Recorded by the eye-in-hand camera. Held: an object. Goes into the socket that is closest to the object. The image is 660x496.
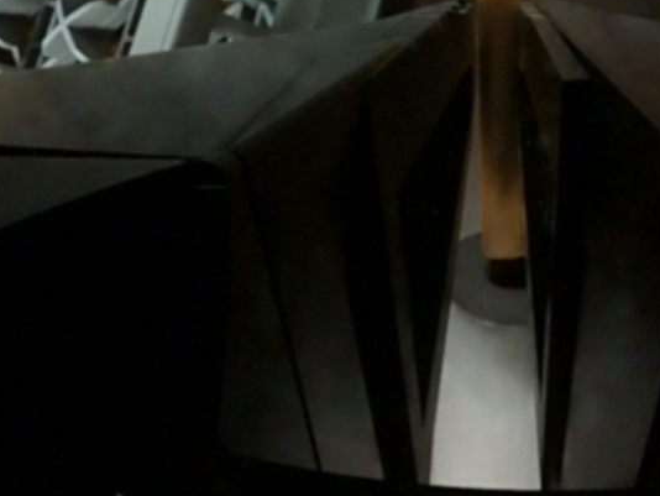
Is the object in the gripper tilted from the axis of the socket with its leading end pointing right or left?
Right
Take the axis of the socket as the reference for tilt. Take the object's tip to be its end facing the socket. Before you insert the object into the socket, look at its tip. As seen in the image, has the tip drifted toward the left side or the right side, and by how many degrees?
The right side, 4 degrees
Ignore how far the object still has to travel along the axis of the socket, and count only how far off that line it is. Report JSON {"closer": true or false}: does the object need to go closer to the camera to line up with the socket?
{"closer": false}
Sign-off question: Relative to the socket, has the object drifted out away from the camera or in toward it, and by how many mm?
In toward the camera, 9.1 mm
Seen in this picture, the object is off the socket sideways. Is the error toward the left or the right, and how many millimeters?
Toward the left, 1.8 mm
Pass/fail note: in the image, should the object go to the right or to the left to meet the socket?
To the right
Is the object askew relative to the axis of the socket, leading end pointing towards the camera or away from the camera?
Towards
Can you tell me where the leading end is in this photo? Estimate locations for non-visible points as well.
(503, 254)
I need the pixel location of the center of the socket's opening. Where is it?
(512, 271)
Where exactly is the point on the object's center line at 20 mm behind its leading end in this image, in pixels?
(502, 131)
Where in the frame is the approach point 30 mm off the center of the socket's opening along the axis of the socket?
(522, 121)
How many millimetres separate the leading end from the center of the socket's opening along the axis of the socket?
10.2 mm
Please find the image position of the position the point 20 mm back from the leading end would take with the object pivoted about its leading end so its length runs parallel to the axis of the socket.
(510, 142)
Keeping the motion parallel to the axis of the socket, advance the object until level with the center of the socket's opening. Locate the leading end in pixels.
(500, 305)
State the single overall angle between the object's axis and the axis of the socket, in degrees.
19
